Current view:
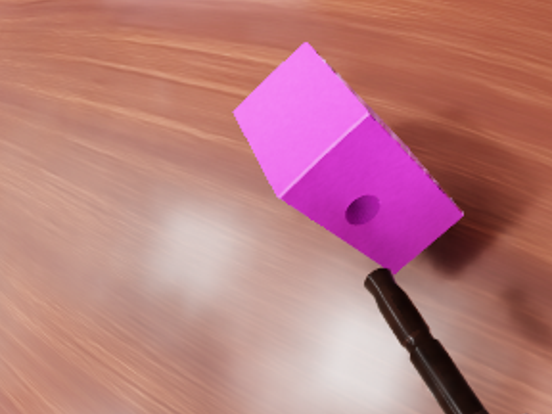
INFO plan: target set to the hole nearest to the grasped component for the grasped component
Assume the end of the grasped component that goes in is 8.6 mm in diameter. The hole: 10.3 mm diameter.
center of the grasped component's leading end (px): (376, 276)
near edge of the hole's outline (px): (356, 198)
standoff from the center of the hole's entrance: 16.6 mm
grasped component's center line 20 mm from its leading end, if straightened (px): (413, 334)
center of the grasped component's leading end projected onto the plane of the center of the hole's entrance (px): (349, 235)

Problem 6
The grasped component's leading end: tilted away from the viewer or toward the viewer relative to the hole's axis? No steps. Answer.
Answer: toward

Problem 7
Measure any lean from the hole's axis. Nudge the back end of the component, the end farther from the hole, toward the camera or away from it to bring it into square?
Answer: Toward the camera

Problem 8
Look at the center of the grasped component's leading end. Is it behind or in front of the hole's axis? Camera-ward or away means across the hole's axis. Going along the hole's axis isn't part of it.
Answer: behind

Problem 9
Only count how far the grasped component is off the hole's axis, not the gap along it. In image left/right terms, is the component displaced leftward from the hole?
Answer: Yes
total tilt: 7°
